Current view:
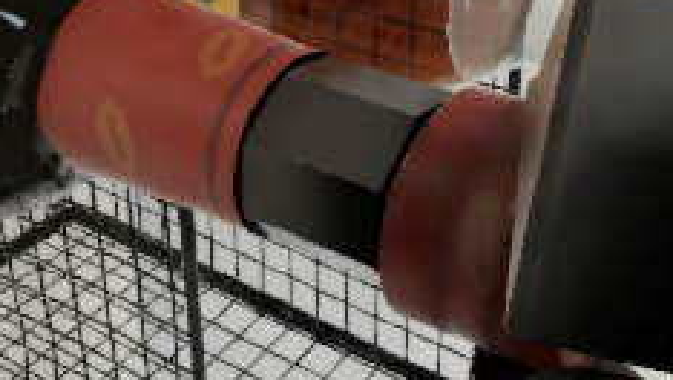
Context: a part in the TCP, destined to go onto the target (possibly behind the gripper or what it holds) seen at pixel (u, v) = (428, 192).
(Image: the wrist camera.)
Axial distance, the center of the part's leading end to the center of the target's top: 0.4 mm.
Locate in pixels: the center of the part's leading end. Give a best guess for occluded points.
(437, 196)

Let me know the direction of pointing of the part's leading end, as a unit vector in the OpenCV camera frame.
[-0.86, -0.24, 0.44]

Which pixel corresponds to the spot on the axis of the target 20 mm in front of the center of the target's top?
(568, 243)

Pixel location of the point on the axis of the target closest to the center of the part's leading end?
(430, 193)

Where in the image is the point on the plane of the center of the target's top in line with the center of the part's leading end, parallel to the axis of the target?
(434, 196)

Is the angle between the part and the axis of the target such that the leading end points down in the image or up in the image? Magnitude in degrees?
0 degrees

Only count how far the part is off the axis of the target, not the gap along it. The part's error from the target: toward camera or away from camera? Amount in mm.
Away from camera, 2.4 mm.

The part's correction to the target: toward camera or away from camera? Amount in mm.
Toward camera, 2.4 mm.

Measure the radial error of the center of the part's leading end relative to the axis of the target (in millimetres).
2.4
